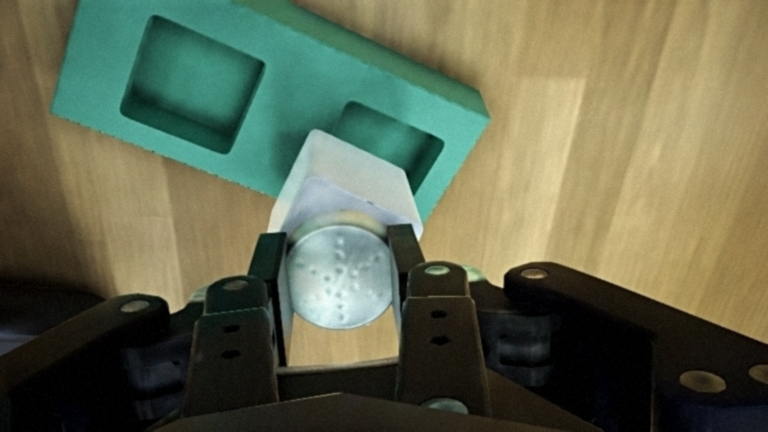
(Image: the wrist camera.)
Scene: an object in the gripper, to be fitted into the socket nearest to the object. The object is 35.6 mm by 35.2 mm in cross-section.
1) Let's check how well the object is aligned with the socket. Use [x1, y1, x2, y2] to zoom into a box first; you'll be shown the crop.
[50, 12, 470, 432]
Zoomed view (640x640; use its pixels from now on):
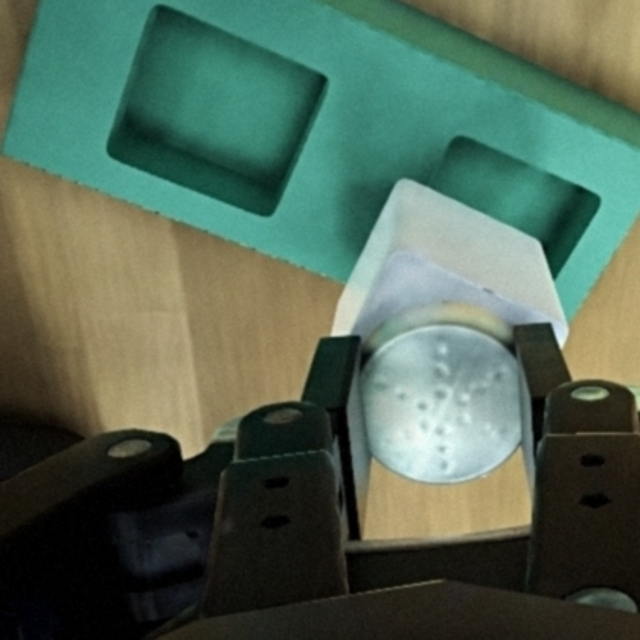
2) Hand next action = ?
Swing the object's back end 12.6° away from the viewer, pivoting on its leading end. Shift the object 13 mm to the right and 2 mm toward the viewer. Then push it straight in.
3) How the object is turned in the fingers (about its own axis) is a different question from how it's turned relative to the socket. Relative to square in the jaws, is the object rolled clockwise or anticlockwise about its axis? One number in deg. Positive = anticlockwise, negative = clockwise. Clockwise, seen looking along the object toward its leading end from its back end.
-29.9
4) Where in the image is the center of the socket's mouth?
[494, 231]
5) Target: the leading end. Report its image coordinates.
[439, 275]
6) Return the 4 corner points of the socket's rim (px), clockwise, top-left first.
[454, 131], [606, 197], [529, 320], [385, 265]
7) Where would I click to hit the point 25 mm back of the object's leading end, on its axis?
[440, 317]
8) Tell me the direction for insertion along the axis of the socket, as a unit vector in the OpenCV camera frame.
[-0.06, -0.56, 0.82]
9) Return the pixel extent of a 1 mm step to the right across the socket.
4.2
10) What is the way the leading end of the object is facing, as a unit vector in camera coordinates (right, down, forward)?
[-0.07, -0.37, 0.93]
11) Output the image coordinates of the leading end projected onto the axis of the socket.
[497, 265]
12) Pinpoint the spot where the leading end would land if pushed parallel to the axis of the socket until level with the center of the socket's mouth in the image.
[438, 241]
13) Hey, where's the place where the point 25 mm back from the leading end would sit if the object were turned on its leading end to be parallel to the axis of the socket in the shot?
[439, 340]
